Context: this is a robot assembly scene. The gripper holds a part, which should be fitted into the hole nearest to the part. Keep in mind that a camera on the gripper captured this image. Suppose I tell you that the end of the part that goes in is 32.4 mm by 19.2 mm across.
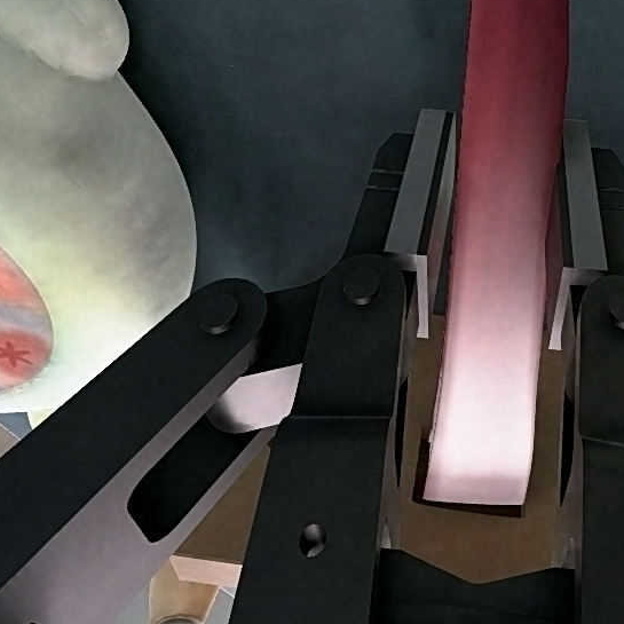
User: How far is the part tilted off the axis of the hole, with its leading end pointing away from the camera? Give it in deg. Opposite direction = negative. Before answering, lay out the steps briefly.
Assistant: Leading end at (473, 470)
50 mm back along its center line: (480, 392)
If it were straight, that would be at (490, 391)
The difference has a component of 3.4 px towards the camera
At about 3.49 px/mm, that's 3.4 / 3.49 = 1.0 mm
Its rear end leans asin(1.0 / 50) = 1° that way, so its leading end points away from the camera
Final answer: +1

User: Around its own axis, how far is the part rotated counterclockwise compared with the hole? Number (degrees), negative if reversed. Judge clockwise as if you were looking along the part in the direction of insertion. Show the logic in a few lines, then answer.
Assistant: Across its leading end, its midline runs from (425, 467) to (522, 472)
Matched to the hole, that would run from (425, 464) to (522, 475)
So it's rolled about 3° counterclockwise
Final answer: +3

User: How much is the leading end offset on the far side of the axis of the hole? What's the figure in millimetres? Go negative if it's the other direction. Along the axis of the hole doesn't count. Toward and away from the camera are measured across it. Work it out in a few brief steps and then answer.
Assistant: Leading end at (473, 470), hole at (470, 469)
Gap along the axis ≈ 4.4 mm
Pushed straight in, it lands at (472, 476)
Its miss has a component of 5.8 px towards the camera
Scale that way ≈ 3.31 px/mm
Offset = 5.8 / 3.31 = 1.8 mm
Final answer: -1.8

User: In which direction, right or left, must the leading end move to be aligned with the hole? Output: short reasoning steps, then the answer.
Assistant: Leading end at (473, 470), hole at (470, 469)
Gap along the axis ≈ 4.4 mm
Pushed straight in, it lands at (472, 476)
Its miss has a component of 3.0 px right
Scale that way ≈ 2.99 px/mm
Offset = 3.0 / 2.99 = 1.0 mm
Final answer: left

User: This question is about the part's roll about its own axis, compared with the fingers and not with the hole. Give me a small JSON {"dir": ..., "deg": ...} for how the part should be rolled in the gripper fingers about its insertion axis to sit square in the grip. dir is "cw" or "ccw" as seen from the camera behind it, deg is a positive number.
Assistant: {"dir": "cw", "deg": 3}

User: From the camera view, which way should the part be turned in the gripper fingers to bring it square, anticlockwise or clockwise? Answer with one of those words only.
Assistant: clockwise

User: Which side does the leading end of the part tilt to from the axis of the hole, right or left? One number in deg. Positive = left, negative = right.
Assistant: -3

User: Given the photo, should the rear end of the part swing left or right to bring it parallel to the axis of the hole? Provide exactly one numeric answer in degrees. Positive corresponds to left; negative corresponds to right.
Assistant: -3
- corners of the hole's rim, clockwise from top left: (421, 424), (525, 438), (525, 520), (410, 503)
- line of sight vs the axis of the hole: 23°
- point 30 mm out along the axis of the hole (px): (479, 425)
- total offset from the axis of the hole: 2.0 mm
